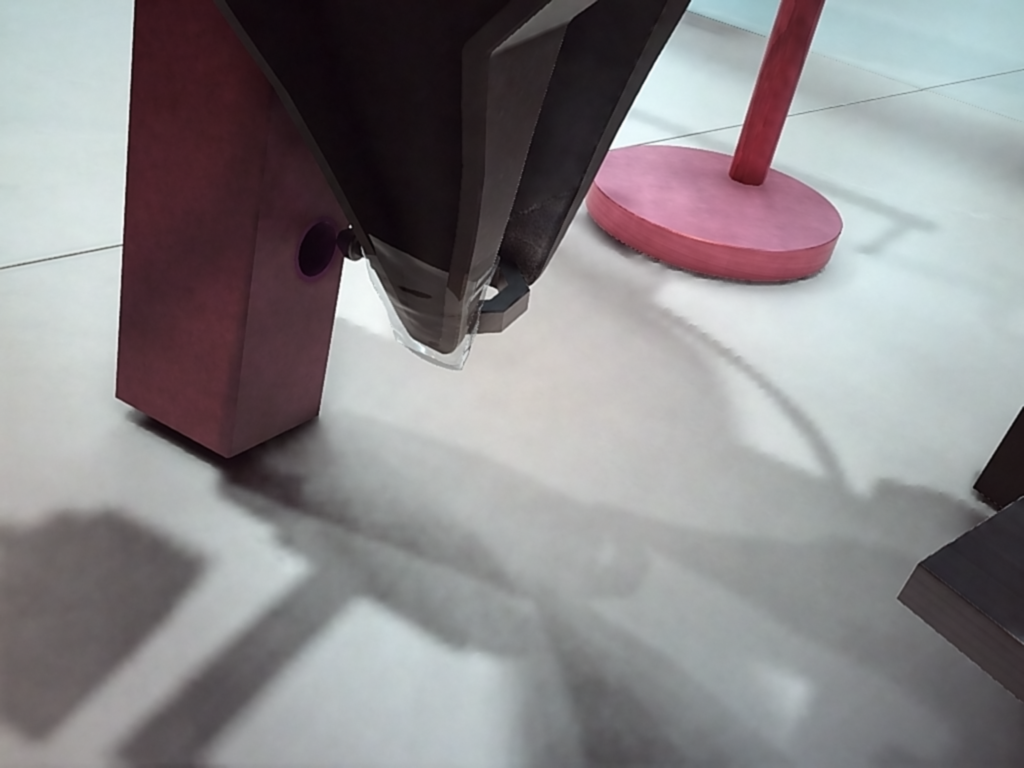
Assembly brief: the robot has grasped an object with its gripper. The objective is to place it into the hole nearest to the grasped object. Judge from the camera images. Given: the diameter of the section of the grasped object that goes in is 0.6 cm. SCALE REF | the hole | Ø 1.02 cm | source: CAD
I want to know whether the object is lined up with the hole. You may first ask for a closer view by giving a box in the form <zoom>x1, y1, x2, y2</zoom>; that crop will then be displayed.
<zoom>230, 150, 390, 310</zoom>
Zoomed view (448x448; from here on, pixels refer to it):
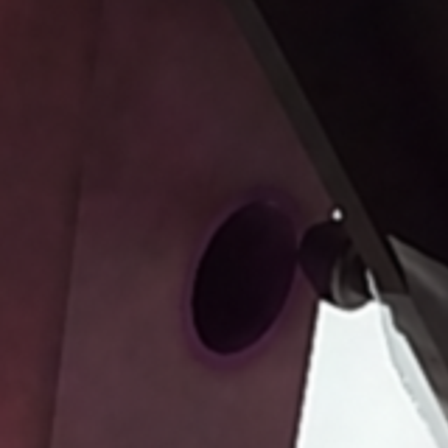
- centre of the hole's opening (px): (245, 278)
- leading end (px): (311, 246)
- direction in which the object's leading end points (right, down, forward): [-0.86, -0.39, 0.33]
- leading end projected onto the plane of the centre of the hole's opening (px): (286, 236)

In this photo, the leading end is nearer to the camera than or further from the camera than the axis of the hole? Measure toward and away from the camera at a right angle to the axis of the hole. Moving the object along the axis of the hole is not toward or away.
further
